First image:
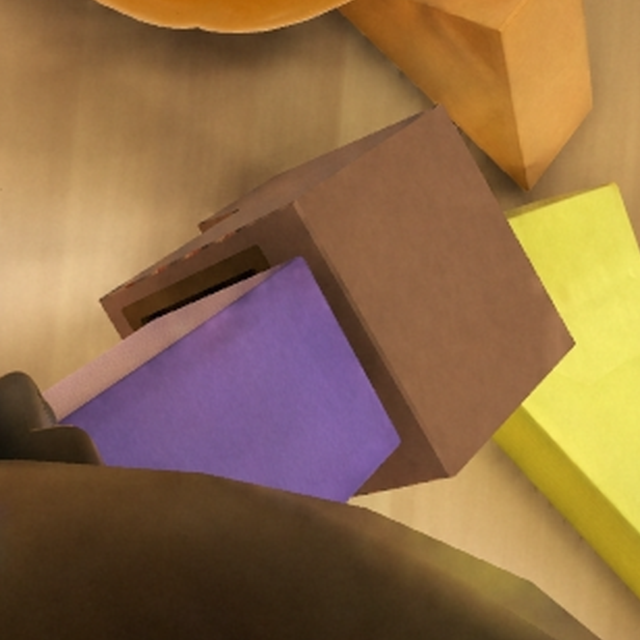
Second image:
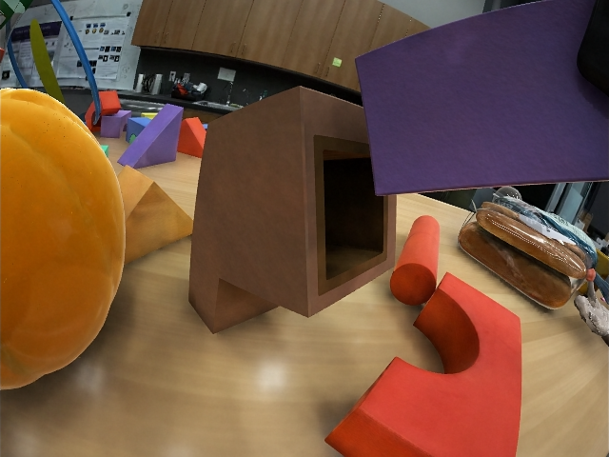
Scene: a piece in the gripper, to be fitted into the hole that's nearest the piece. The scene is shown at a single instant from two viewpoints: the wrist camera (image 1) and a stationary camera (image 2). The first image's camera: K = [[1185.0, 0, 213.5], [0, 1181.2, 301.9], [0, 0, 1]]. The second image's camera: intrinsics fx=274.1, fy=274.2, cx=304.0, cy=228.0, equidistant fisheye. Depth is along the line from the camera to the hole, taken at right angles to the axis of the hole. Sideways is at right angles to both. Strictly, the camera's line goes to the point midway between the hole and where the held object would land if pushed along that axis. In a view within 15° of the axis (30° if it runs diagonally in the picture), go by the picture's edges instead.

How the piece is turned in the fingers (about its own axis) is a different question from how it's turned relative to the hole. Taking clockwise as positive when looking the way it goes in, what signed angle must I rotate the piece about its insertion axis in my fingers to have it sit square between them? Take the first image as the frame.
2°

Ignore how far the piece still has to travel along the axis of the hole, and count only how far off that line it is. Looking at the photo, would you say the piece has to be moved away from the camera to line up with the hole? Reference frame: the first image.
Yes

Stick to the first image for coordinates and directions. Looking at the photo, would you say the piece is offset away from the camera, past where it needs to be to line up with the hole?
No

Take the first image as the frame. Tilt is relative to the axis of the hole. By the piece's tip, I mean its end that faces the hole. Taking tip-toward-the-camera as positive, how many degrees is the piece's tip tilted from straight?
-7 degrees

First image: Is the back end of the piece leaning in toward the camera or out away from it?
toward
